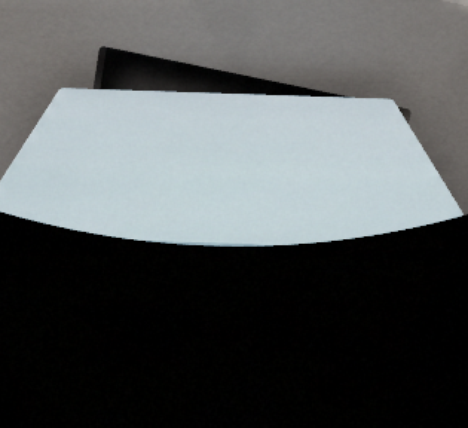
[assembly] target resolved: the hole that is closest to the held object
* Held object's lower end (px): (222, 244)
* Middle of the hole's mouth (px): (225, 226)
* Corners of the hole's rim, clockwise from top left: (99, 45), (412, 109), (333, 381), (56, 331)
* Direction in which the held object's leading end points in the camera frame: [-0.01, -0.42, 0.91]
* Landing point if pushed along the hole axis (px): (222, 228)

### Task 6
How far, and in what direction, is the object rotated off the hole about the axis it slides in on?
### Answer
9.7 degrees counterclockwise

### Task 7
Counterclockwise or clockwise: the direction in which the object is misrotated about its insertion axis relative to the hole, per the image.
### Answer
counterclockwise

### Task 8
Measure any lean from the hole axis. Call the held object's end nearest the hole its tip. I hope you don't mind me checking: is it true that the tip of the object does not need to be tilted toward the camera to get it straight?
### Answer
Yes

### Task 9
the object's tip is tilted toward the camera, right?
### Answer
yes

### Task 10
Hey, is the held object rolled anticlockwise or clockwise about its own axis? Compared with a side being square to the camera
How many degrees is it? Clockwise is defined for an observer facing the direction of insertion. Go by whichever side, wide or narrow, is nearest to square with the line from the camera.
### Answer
Clockwise, 1.1 degrees
